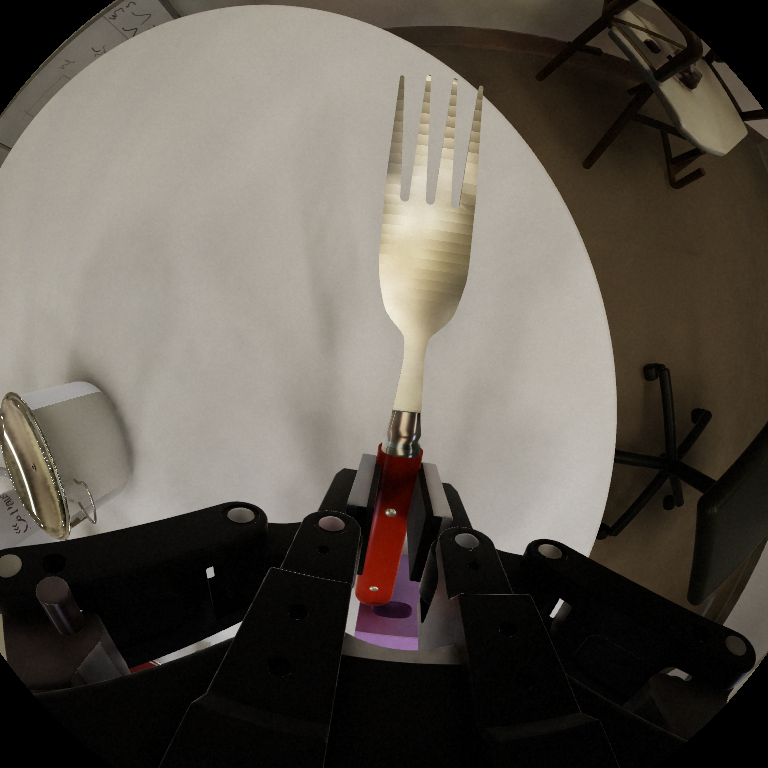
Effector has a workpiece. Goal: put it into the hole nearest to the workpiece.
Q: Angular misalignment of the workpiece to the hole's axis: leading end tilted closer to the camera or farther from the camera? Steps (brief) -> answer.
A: If it were straight, the workpiece would be seen about 41° from end-on
It's seen about 31° from end-on
Its back end leans 41 - 31 = 10° closer to the camera, so its leading end points farther from the camera
Final answer: farther

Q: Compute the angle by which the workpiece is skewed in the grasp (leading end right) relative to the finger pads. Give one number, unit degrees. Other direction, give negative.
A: 2

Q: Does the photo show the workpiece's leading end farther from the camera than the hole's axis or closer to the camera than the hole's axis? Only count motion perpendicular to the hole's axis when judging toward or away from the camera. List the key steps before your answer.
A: Leading end at x=372, y=602, hole at x=391, y=609
Gap along the axis ≈ 0.5 mm
Pushed straight in, it lands at x=372, y=602
Its miss has a component of 3.1 px farther from the camera
Scale that way ≈ 1.47 px/mm
Offset = 3.1 / 1.47 = 2.1 mm
Final answer: farther
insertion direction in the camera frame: [-0.12, 0.98, 0.17]
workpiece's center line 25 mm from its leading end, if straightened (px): x=378, y=566
